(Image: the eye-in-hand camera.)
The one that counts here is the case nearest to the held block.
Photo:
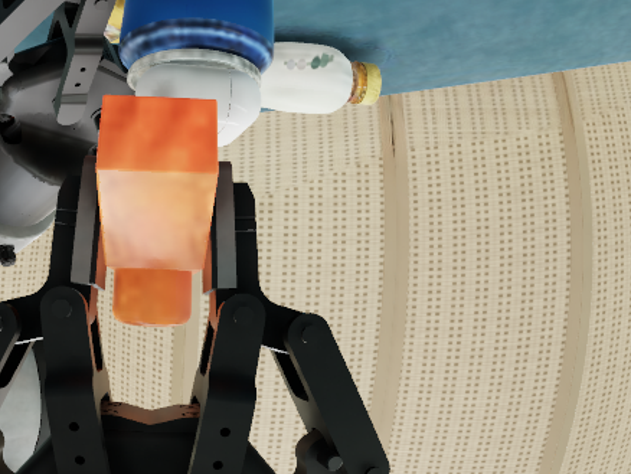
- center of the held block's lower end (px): [159, 139]
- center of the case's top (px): [192, 136]
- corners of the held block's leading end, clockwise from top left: [102, 93], [217, 98], [196, 169], [120, 166]
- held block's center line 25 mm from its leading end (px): [156, 216]
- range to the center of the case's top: 16.0 cm
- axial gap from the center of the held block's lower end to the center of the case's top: 7.2 mm
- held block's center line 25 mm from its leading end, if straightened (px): [154, 217]
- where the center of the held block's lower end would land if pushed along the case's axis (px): [160, 117]
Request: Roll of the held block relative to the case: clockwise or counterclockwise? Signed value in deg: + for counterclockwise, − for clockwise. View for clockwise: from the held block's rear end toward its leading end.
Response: 4
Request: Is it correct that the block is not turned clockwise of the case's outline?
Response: Yes
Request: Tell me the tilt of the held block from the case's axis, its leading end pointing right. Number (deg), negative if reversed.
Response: -1
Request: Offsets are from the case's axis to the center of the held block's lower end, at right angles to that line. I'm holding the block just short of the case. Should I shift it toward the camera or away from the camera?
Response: I should shift it away from the camera.
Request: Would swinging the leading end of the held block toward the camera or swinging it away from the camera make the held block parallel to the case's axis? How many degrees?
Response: toward, 8°
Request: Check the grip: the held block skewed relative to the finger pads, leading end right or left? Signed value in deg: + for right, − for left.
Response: 0
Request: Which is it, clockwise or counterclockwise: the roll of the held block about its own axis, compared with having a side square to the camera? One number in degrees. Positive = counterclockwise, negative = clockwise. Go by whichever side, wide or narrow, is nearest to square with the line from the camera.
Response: 0
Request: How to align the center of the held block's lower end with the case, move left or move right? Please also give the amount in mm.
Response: right, 11.5 mm
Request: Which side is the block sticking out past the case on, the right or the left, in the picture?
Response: left
